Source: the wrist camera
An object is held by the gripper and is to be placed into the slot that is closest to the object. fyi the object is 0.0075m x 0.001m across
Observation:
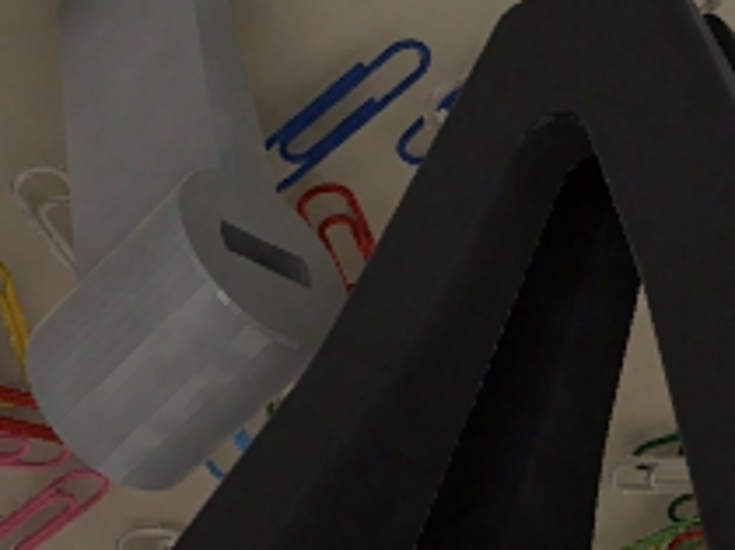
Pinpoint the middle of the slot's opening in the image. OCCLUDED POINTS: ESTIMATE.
(266, 254)
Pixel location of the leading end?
(432, 133)
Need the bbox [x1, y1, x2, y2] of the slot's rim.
[220, 221, 310, 287]
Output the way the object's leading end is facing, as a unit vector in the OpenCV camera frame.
[-0.80, 0.48, 0.36]
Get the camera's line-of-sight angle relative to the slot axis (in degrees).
61 degrees
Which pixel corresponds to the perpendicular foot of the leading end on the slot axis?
(407, 120)
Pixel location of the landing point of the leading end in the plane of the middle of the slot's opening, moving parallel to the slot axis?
(291, 266)
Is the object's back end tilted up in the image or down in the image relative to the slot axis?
Down
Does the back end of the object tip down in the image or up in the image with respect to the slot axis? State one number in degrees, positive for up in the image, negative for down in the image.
-12
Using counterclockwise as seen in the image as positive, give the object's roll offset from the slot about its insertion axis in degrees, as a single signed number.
-8
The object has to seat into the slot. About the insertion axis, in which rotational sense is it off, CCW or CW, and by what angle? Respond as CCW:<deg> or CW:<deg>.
CW:8
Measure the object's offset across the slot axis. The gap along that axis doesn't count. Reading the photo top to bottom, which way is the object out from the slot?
Toward the bottom
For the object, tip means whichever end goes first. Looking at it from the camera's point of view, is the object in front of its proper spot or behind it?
behind
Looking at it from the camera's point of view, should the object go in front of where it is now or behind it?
front
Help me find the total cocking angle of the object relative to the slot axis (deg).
12 degrees
